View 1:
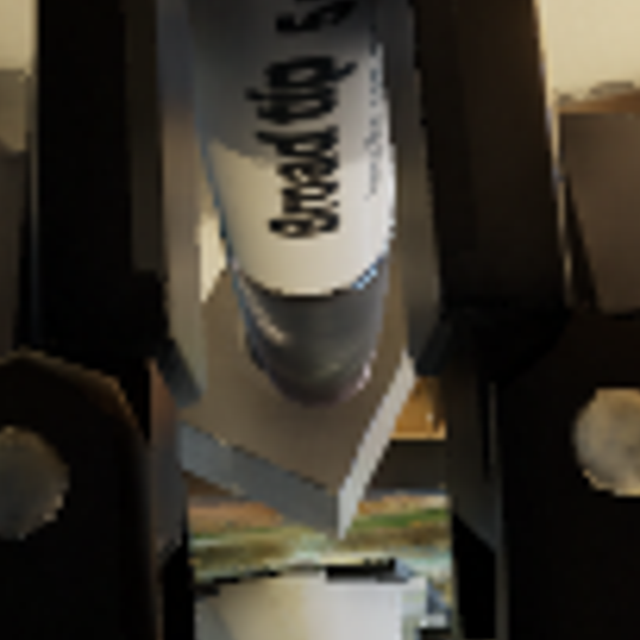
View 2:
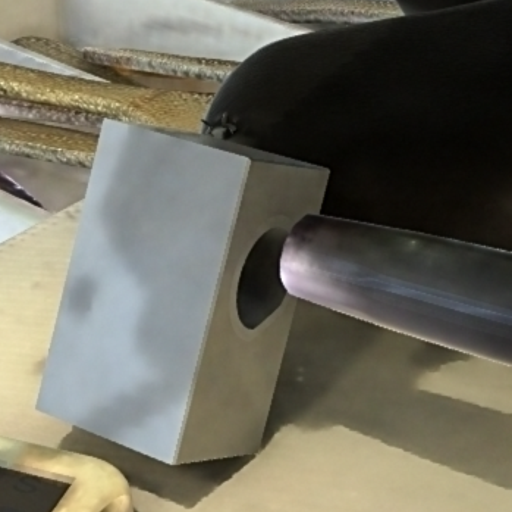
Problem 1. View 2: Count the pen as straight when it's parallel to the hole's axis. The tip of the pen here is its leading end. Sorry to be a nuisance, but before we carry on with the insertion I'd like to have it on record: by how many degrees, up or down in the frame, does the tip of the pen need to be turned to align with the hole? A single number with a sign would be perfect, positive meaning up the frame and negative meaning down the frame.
+2.0°
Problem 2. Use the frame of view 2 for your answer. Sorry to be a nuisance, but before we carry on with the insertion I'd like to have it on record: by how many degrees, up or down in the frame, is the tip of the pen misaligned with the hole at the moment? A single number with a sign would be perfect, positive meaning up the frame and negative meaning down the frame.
-2.0°
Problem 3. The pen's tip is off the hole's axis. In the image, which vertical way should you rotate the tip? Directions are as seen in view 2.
Up
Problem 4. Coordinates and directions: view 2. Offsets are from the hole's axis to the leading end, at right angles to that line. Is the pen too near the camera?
Yes
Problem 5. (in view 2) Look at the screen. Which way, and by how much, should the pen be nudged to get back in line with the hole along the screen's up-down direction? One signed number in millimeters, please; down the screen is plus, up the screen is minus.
+6.4 mm
